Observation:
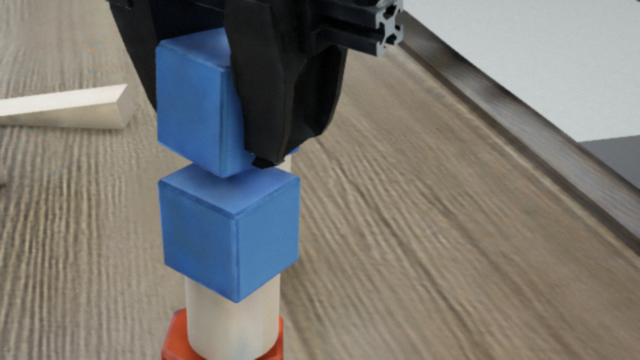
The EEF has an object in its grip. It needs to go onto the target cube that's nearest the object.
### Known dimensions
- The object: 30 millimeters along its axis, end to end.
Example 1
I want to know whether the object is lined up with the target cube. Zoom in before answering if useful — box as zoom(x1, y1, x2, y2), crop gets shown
zoom(90, 20, 390, 320)
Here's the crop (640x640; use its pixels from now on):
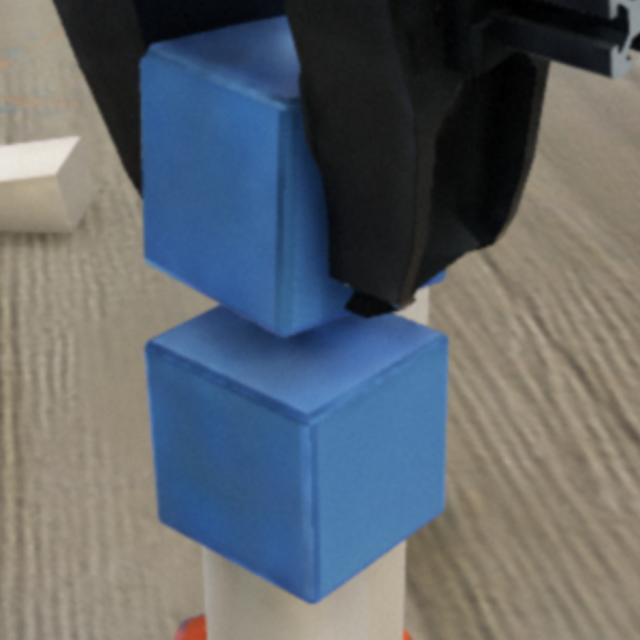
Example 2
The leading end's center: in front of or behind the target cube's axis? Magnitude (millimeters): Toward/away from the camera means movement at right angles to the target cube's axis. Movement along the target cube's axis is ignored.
behind, 7.9 mm
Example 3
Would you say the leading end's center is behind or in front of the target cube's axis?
behind
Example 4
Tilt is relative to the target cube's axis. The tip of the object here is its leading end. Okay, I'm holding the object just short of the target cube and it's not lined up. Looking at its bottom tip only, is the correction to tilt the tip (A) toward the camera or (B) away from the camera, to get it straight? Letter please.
B
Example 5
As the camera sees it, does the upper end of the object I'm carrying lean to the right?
Yes
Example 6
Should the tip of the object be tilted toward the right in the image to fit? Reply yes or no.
yes
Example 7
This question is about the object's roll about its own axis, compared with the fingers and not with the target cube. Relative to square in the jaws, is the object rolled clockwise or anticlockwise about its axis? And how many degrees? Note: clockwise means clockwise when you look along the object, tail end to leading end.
clockwise, 5°
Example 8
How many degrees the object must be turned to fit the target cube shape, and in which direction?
6° counterclockwise
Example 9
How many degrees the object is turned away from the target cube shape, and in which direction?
6° clockwise
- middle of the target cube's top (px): (297, 337)
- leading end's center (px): (295, 272)
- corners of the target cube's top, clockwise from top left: (137, 341), (288, 266), (454, 333), (308, 421)
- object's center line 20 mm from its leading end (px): (299, 129)
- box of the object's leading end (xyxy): [139, 214, 450, 342]
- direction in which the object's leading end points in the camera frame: [-0.08, 0.89, 0.45]
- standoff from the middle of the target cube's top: 5.4 mm
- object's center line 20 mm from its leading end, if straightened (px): (291, 132)
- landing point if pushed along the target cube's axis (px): (296, 308)
